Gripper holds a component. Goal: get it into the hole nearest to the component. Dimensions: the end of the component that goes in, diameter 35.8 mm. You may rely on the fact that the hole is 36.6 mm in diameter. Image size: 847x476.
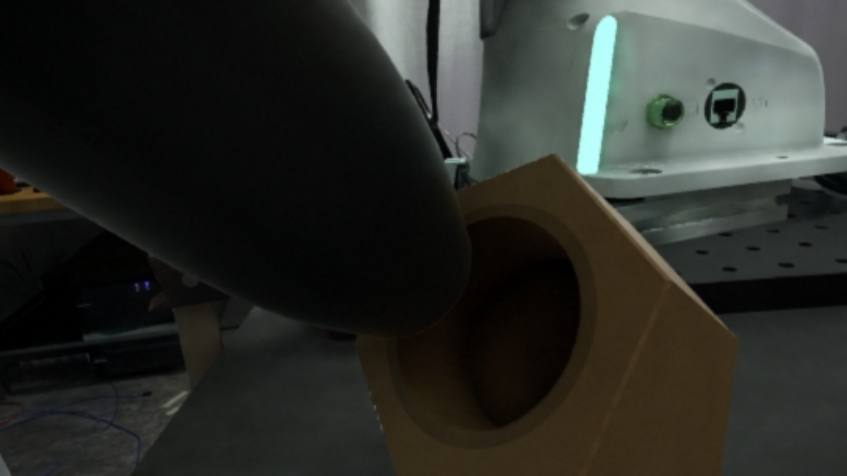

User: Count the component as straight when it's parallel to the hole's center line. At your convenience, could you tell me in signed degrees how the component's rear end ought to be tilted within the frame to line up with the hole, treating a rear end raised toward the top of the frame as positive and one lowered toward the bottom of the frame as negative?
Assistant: -12°
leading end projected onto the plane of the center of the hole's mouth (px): x=430, y=286

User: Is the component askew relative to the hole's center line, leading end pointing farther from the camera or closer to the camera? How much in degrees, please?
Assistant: farther, 5 degrees

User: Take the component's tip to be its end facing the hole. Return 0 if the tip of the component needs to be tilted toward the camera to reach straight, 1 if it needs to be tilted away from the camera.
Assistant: 0

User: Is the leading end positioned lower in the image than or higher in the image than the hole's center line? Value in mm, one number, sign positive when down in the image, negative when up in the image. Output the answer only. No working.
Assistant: -2

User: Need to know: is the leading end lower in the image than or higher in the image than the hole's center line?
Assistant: higher
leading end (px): x=411, y=277
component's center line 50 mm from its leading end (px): x=184, y=70
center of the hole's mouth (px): x=477, y=318
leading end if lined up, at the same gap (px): x=458, y=309

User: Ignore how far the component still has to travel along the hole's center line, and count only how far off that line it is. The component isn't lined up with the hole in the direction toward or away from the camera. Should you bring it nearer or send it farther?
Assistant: Nearer
